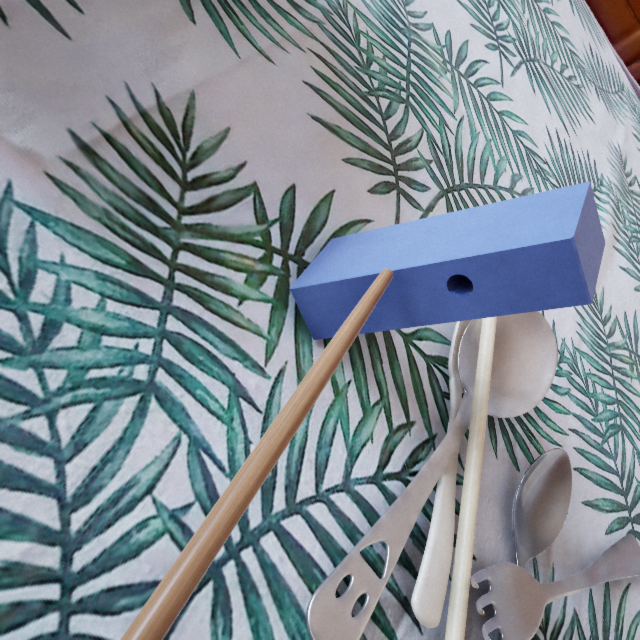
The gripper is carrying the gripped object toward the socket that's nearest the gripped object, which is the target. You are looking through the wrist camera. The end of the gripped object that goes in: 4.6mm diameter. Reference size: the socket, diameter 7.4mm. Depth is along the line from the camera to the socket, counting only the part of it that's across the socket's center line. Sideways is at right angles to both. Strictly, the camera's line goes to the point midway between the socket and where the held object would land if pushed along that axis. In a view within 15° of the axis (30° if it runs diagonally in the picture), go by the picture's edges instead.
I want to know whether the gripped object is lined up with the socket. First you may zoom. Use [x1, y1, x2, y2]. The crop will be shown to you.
[250, 140, 500, 390]
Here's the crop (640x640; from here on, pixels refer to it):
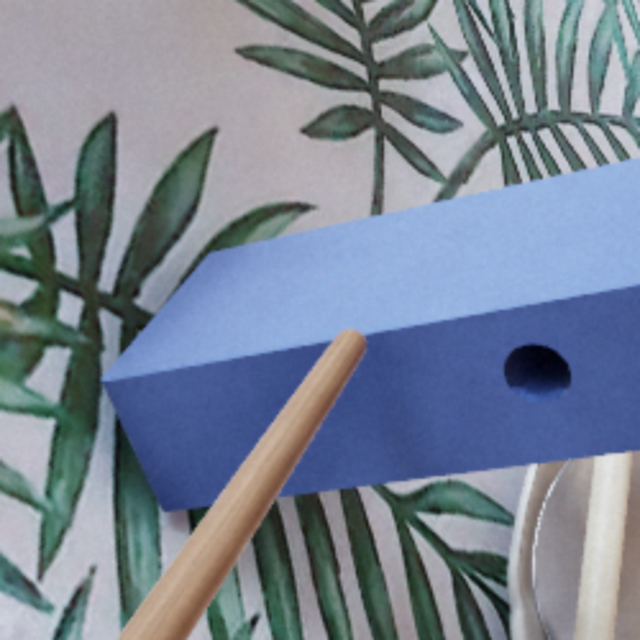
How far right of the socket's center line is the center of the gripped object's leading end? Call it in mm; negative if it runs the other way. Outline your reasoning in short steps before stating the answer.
Leading end at [354, 339], socket at [537, 374]
Gap along the axis ≈ 3.9 mm
Pushed straight in, it lands at [365, 322]
Its miss has a component of 173.7 px left
Scale that way ≈ 9.16 px/mm
Offset = 173.7 / 9.16 = 19.0 mm
=> -19.0
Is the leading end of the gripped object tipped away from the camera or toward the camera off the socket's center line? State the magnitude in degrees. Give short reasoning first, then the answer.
Leading end at [354, 339]
30 mm back along its center line: [249, 496]
If it were straight, that would be at [252, 490]
The difference has a component of 6.8 px away from the camera
At about 7.67 px/mm, that's 6.8 / 7.67 = 0.9 mm
Its tail end leans asin(0.9 / 30) = 2° that way, so its leading end points toward the camera
=> Toward, 2 degrees
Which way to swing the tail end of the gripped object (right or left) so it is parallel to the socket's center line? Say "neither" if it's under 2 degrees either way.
neither
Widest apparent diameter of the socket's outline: 70 px
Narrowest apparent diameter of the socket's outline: 57 px
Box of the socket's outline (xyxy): [503, 344, 571, 403]
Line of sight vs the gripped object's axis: 38 degrees
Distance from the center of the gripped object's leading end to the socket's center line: 19.7 mm
